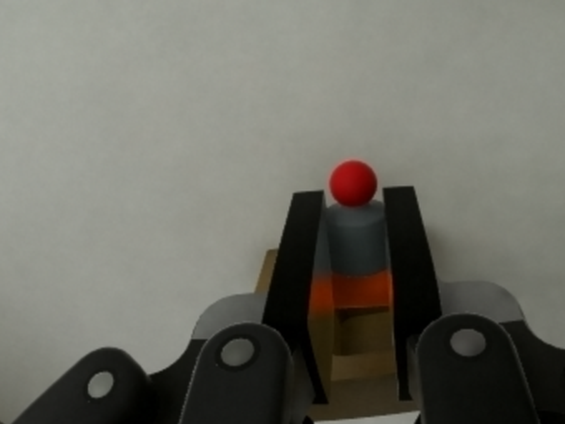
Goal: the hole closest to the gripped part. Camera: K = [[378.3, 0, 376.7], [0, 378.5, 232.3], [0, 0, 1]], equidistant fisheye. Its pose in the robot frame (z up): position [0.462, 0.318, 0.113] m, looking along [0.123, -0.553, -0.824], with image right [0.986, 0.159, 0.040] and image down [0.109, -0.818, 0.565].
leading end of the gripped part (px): (362, 287)
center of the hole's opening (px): (368, 317)
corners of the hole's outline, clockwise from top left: (331, 292), (404, 280), (413, 346), (327, 358)
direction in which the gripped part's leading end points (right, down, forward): [0.06, 0.88, 0.47]
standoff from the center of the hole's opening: 16.1 mm
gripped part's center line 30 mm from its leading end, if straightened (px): (330, 174)
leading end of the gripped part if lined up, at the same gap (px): (355, 274)
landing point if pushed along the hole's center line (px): (375, 330)
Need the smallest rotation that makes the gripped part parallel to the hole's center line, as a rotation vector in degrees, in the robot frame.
[6, 2, 7]
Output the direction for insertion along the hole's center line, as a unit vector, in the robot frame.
[0.34, -0.94, 0.00]
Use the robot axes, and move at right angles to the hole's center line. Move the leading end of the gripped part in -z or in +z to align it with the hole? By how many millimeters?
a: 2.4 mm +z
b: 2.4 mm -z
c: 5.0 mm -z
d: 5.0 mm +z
c
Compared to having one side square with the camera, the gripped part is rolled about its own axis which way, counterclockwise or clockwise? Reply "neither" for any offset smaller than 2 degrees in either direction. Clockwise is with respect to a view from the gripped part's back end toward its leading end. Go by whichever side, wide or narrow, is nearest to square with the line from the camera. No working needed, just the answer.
clockwise
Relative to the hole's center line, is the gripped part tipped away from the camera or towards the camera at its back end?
away
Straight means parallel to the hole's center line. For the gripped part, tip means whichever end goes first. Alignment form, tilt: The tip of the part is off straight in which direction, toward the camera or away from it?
The tip is off straight by 5° toward the camera.
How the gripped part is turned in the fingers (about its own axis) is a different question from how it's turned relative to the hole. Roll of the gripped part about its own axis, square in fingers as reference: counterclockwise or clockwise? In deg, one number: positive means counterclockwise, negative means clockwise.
-1
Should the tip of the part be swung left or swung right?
It should be swung right.
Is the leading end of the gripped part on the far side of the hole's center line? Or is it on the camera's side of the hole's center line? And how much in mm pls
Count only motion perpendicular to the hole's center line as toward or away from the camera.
camera's side, 5.3 mm
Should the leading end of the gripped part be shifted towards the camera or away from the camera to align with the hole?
away
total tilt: 10 degrees
